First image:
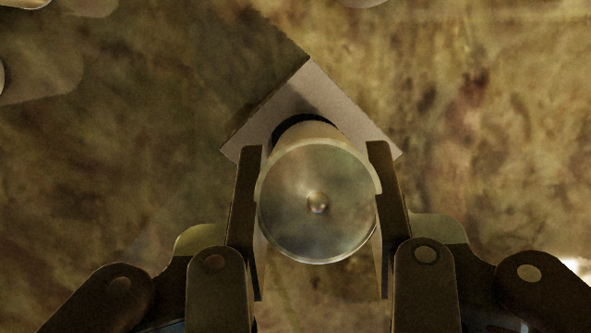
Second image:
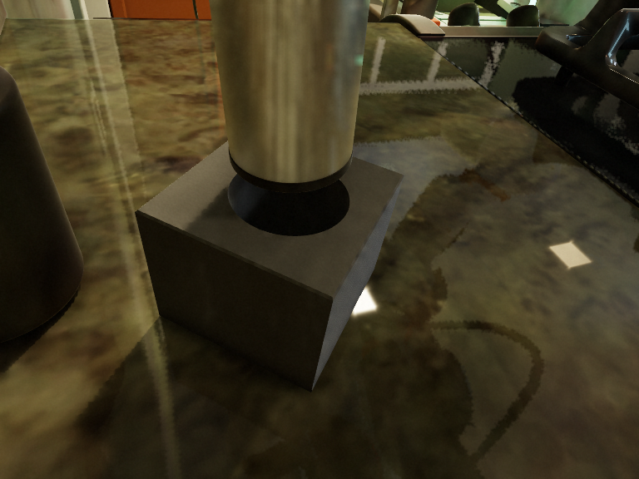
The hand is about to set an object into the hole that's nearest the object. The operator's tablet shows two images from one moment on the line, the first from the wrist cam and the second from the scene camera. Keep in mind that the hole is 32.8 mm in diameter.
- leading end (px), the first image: [312, 159]
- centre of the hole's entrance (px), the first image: [306, 153]
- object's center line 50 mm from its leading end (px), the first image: [314, 180]
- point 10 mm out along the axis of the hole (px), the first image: [306, 158]
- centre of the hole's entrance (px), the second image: [289, 193]
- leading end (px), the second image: [291, 153]
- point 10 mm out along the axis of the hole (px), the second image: [292, 162]
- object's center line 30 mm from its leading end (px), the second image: [290, 31]
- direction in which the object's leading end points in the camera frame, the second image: [-0.04, 0.68, 0.73]
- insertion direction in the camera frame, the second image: [-0.12, 0.71, 0.69]
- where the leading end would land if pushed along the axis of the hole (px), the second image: [288, 188]
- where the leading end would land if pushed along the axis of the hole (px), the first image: [311, 153]
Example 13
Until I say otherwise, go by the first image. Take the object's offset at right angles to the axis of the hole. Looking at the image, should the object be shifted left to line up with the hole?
Yes
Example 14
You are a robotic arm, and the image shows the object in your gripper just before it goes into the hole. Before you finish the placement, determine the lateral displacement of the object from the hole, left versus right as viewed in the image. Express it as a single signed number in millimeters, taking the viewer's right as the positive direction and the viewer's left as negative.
+2 mm
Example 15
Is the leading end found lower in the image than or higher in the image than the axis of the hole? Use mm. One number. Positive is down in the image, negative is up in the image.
0
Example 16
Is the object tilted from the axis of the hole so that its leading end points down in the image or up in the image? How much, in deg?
down, 5°
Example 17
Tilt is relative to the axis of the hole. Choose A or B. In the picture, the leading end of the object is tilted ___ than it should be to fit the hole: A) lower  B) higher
A
